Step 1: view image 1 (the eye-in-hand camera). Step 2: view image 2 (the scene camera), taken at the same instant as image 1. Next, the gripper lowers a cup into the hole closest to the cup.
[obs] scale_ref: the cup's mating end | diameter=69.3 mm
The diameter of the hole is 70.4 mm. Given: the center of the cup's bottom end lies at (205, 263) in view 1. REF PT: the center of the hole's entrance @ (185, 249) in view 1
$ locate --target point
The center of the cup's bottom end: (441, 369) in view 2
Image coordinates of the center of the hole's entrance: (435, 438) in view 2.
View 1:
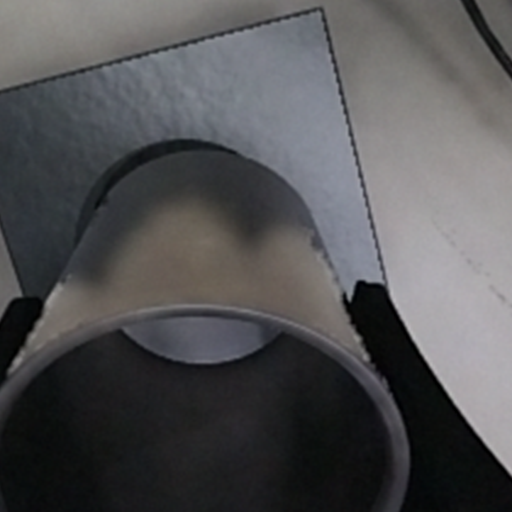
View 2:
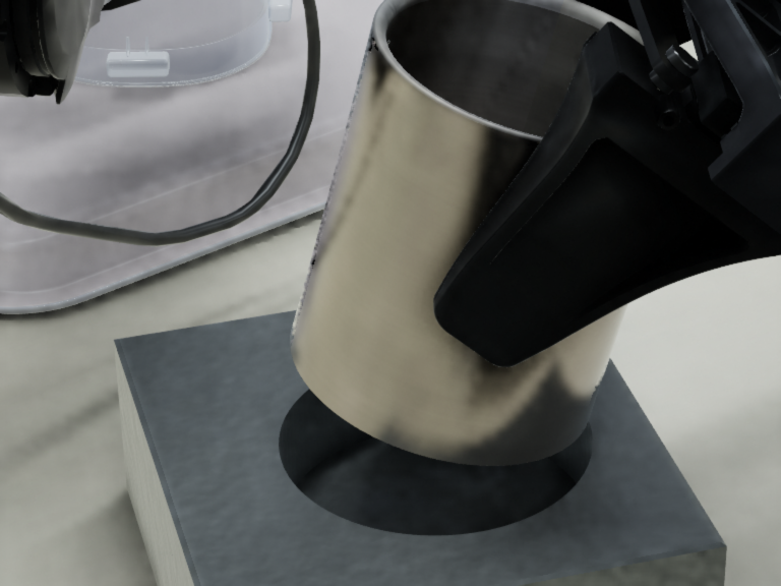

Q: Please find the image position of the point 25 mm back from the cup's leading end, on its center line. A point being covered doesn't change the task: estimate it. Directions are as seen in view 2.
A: (469, 277)
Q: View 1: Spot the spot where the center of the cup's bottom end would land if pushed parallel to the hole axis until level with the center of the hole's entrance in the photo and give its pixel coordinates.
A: (206, 253)
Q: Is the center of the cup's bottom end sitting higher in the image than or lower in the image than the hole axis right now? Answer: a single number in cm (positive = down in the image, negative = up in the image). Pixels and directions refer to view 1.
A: 0.2
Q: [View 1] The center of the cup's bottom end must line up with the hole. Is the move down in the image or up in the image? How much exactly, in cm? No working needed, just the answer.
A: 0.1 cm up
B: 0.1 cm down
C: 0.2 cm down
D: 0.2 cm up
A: D
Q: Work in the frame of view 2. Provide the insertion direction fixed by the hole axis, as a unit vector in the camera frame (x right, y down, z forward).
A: [0.02, 0.84, 0.54]
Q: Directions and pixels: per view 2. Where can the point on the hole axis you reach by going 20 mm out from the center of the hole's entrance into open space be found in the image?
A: (435, 364)
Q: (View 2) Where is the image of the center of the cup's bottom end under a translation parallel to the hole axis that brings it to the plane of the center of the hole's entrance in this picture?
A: (441, 421)
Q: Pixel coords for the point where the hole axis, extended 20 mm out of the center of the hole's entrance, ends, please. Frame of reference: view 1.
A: (181, 262)
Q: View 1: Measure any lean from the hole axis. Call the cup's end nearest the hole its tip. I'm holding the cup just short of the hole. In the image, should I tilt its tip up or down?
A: Down
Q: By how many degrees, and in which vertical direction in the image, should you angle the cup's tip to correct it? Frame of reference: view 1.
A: 15° down
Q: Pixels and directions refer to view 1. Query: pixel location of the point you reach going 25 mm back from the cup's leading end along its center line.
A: (203, 308)
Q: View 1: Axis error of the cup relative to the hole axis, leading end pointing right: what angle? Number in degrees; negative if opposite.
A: 0
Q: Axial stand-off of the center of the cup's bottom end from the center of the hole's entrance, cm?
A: 1.4 cm
